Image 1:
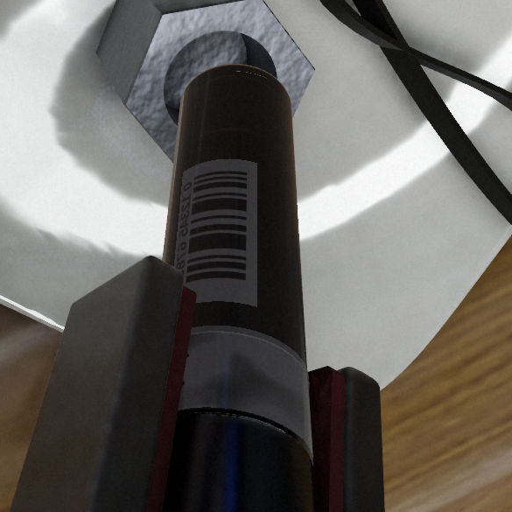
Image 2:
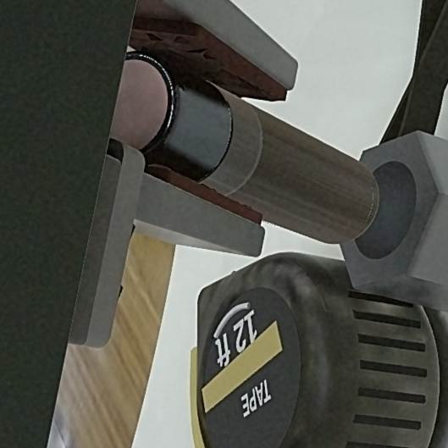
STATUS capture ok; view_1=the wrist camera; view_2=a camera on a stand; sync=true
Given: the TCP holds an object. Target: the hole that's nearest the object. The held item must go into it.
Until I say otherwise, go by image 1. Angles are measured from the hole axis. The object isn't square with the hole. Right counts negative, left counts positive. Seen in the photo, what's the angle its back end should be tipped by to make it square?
-15°

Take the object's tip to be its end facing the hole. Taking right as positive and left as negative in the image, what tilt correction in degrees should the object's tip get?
-15°

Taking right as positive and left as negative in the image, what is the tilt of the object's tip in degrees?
15°

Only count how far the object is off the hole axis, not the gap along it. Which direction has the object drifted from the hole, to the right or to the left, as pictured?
It has drifted to the left.

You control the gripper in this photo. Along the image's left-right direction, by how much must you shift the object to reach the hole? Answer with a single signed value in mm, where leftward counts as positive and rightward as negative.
-0.6 mm

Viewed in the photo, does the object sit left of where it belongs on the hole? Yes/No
Yes

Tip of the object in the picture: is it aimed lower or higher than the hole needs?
higher

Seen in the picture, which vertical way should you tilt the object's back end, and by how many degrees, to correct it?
Up, 23°
